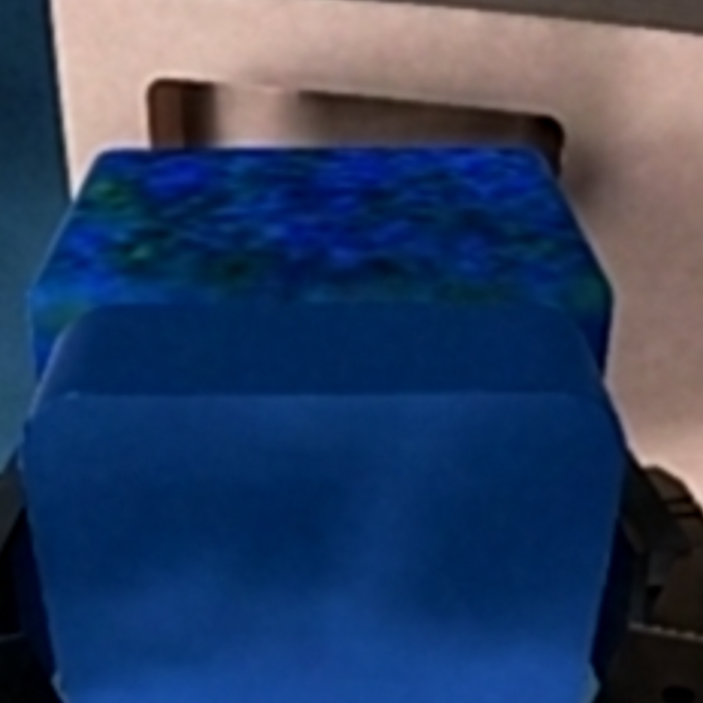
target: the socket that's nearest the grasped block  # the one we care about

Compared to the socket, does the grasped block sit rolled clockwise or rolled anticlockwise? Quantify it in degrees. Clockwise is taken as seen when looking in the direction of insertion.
1° anticlockwise
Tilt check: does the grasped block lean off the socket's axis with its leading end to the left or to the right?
left
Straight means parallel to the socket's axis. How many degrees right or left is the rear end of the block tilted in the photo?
10° right.
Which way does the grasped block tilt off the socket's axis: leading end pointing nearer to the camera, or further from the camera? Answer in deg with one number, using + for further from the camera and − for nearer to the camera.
+11
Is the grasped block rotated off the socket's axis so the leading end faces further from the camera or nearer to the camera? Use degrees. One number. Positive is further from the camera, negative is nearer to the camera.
+11
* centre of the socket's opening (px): [346, 276]
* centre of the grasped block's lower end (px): [319, 349]
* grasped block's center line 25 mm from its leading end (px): [320, 442]
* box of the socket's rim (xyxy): [144, 76, 567, 452]
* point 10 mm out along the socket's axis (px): [333, 310]
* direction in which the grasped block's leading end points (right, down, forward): [-0.01, -0.43, 0.90]
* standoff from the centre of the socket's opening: 20.0 mm
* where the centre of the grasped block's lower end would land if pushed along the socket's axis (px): [346, 278]
